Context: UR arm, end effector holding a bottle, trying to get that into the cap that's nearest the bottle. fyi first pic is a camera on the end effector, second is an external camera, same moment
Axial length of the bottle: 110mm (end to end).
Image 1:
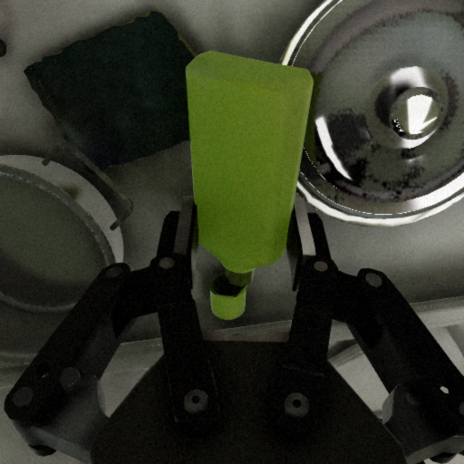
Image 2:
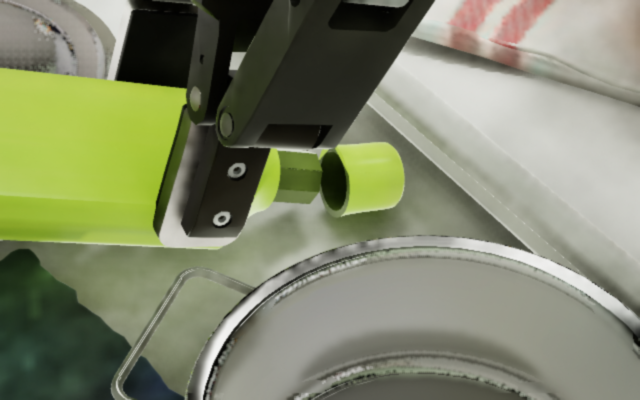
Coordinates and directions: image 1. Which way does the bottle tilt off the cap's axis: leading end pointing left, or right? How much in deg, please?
1° left
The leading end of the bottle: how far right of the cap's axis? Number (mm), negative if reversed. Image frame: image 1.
5.9
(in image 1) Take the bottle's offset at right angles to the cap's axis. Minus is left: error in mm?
5.9 mm
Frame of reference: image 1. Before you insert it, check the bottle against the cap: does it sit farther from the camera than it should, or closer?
Farther
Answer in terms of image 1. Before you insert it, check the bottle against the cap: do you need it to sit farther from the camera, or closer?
Closer
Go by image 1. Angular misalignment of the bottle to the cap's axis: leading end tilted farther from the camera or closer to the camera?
Farther
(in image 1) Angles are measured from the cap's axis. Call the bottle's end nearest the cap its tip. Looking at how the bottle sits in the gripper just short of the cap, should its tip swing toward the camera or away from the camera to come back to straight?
Its tip should swing 11° toward the camera.
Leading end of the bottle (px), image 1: [239, 274]
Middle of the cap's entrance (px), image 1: [228, 284]
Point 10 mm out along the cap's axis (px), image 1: [228, 270]
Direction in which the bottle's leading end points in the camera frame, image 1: [-0.01, 0.68, 0.73]
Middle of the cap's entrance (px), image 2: [333, 180]
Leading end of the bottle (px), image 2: [308, 177]
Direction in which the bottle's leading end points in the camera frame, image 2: [0.86, 0.06, 0.51]
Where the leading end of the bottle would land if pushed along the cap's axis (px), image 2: [322, 175]
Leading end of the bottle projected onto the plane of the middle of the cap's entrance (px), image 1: [239, 281]
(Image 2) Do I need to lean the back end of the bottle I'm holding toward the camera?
No.
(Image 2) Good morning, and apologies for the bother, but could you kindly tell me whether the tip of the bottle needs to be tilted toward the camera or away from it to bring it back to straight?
Toward
